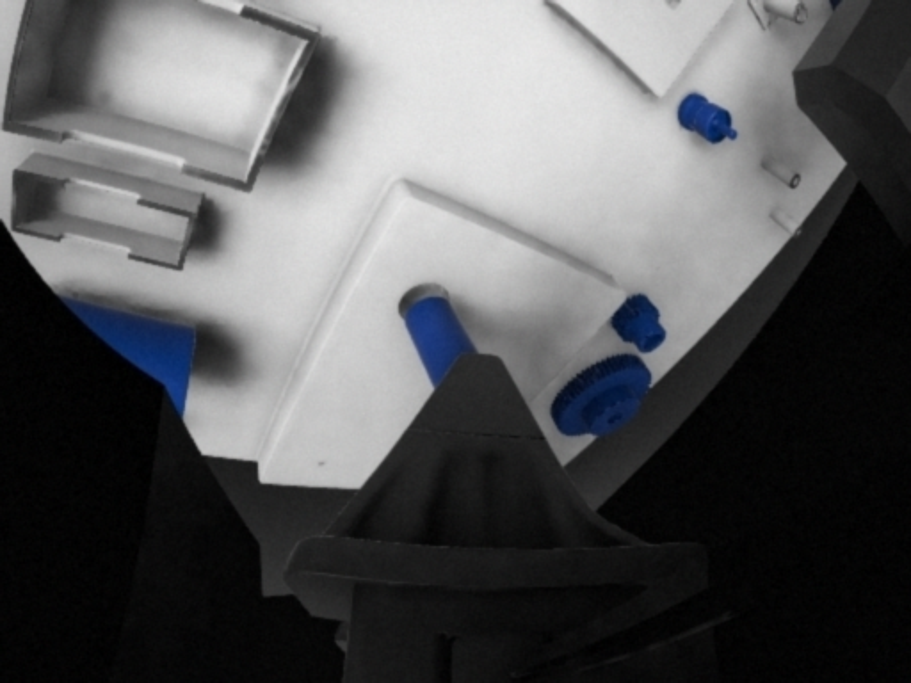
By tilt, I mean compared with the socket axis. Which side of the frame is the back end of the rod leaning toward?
Right
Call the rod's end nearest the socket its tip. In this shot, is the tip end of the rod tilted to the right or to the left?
It's tilted to the left.
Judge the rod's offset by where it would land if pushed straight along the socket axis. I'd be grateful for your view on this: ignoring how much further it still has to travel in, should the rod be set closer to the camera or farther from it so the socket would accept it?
closer
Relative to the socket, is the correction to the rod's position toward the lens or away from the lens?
Toward the lens
